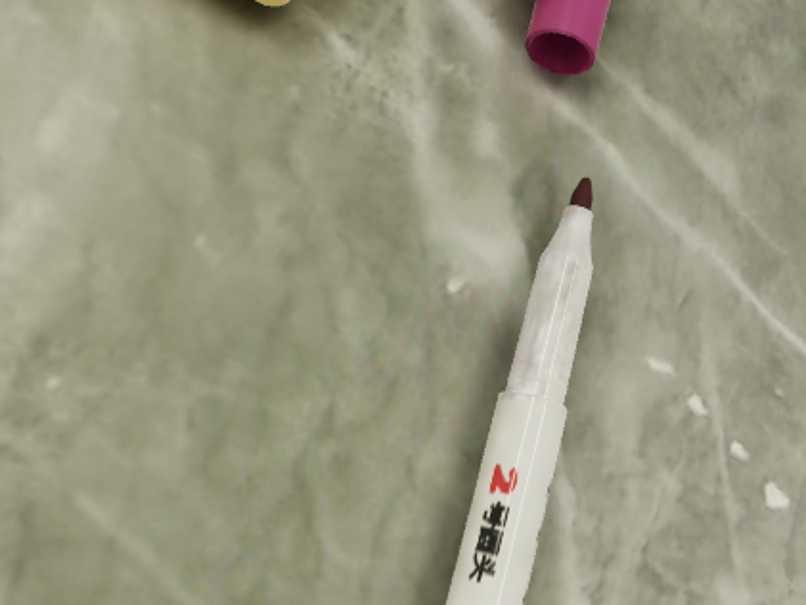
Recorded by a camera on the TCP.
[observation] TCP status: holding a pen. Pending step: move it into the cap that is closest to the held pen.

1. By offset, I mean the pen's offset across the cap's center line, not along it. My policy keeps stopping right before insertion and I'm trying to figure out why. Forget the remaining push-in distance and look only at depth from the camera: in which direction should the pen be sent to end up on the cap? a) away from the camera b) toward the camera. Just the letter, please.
b
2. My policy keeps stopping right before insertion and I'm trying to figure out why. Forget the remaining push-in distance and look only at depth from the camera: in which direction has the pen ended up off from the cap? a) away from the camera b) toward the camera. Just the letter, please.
a
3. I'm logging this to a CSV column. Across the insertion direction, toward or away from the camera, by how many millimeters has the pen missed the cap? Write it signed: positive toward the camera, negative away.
-1.7
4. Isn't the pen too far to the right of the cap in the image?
Yes
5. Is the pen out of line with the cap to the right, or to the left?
right
